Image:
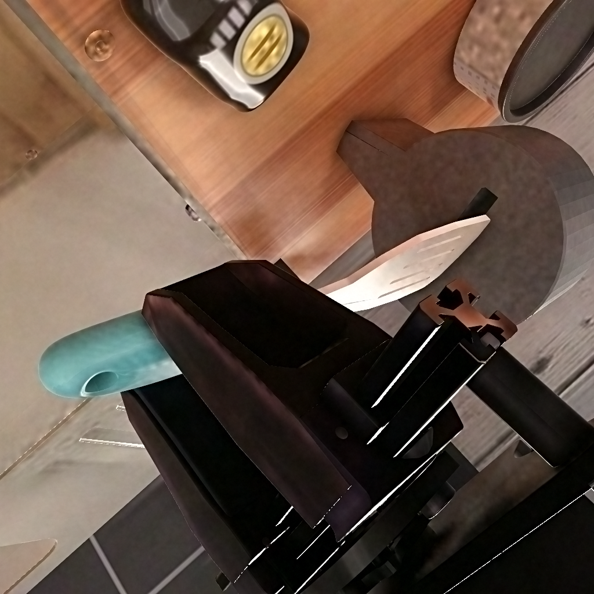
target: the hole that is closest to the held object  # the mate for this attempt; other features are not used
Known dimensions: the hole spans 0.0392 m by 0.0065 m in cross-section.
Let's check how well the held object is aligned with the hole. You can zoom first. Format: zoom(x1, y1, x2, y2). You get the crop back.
zoom(284, 40, 594, 350)
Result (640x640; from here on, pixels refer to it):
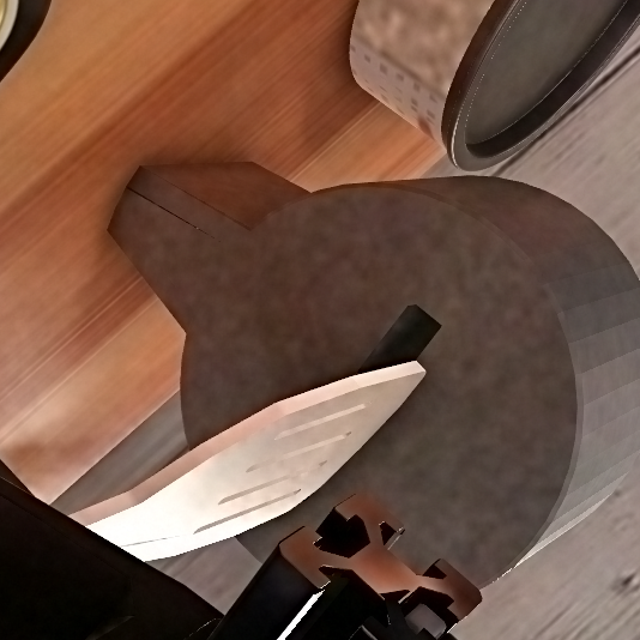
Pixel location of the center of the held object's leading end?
(364, 434)
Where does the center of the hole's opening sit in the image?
(354, 407)
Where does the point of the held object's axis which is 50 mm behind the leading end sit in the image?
(180, 495)
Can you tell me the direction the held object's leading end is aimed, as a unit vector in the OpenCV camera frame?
[0.70, -0.22, 0.68]
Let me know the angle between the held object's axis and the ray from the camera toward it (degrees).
30°
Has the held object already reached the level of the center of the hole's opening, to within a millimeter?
yes
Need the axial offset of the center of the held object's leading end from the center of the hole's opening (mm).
0.5 mm
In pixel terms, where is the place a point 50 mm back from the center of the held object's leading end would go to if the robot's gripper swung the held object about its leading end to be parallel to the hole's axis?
(188, 503)
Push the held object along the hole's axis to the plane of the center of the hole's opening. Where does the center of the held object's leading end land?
(366, 433)
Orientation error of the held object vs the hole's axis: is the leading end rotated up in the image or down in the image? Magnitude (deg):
down, 2°
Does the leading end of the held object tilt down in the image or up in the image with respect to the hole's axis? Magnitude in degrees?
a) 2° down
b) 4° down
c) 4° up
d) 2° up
a
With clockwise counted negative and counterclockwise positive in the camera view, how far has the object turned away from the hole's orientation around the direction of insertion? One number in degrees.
-5°
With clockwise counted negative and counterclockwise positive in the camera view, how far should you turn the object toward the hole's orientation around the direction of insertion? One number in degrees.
+5°
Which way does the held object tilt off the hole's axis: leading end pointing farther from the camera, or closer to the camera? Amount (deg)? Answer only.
closer, 1°
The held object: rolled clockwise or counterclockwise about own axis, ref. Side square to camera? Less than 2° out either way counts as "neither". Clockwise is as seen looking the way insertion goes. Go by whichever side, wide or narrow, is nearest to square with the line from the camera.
counterclockwise
